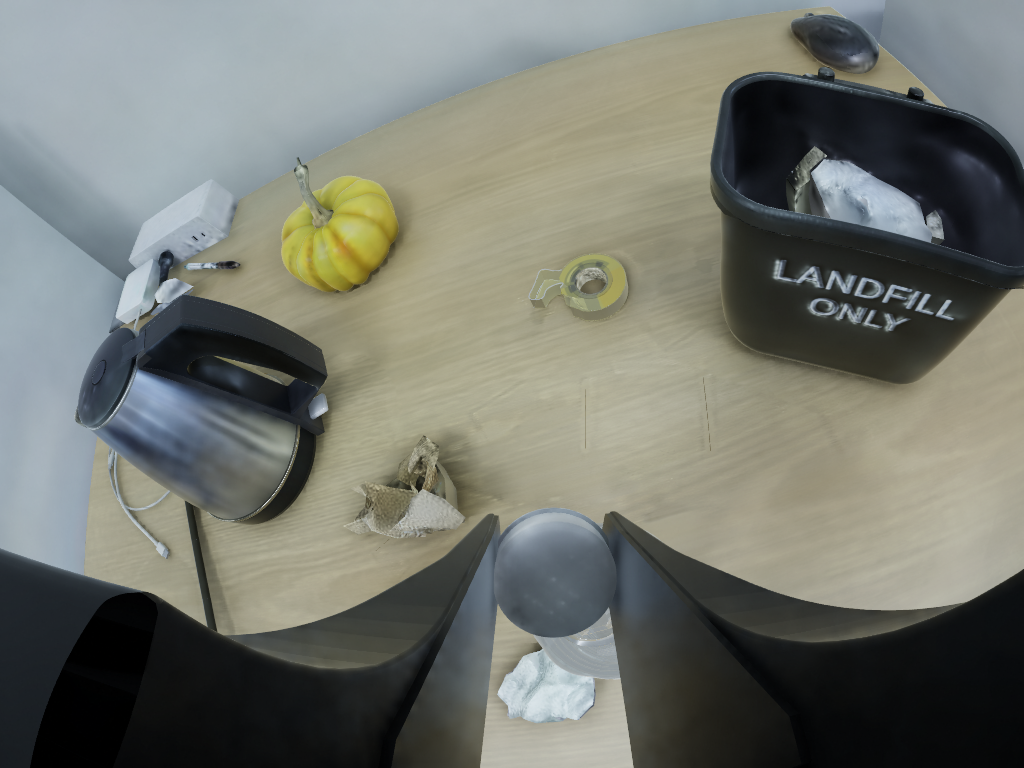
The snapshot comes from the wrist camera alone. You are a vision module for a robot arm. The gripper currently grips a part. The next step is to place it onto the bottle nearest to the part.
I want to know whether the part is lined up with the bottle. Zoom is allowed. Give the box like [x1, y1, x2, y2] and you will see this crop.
[450, 430, 680, 660]
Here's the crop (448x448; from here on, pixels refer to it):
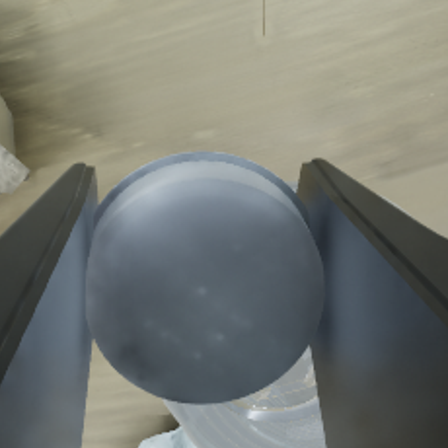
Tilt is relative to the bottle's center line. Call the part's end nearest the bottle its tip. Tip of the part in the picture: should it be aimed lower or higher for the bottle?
lower
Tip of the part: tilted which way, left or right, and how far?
14° to the left
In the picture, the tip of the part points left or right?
left
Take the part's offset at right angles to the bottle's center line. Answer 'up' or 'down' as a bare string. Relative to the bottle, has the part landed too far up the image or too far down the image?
up
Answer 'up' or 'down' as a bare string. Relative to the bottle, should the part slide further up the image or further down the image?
down
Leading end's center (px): (200, 267)
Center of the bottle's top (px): (267, 332)
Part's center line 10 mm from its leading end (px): (204, 292)
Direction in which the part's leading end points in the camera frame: [0.03, 0.07, 1.00]
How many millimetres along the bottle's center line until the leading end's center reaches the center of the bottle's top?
Hard to tell from nearly end-on: about 35 to 52 mm. A look from the side would help.
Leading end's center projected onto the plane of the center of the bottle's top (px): (256, 284)
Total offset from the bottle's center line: 7.9 mm
